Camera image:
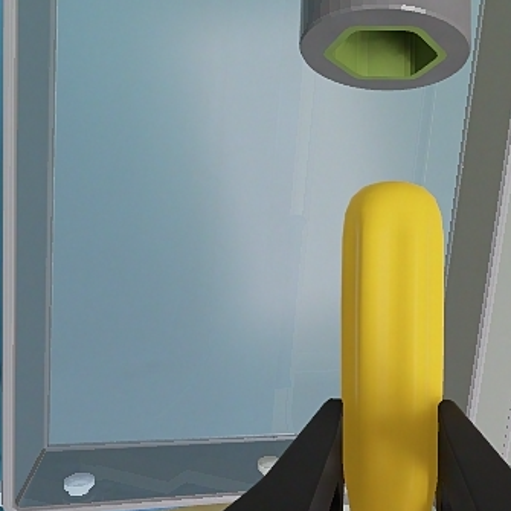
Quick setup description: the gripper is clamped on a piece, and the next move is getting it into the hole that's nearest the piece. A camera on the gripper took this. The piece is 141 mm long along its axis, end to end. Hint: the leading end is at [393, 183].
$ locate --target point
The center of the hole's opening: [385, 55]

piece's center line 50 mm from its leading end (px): [391, 459]
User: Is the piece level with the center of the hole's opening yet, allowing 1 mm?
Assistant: no
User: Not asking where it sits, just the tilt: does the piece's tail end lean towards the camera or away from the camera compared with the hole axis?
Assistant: away
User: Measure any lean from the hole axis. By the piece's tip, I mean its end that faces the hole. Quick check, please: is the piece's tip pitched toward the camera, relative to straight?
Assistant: Yes
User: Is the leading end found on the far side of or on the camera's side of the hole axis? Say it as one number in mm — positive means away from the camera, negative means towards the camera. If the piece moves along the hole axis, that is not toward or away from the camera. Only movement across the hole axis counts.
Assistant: -0.7
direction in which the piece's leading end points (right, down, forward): [0.01, -1.00, 0.01]
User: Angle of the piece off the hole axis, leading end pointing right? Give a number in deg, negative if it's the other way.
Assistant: -0.4
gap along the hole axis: 25.0 mm
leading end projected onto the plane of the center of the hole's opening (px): [394, 53]
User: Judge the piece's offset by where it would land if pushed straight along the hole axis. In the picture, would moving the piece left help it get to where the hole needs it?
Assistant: Yes
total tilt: 6.7 degrees
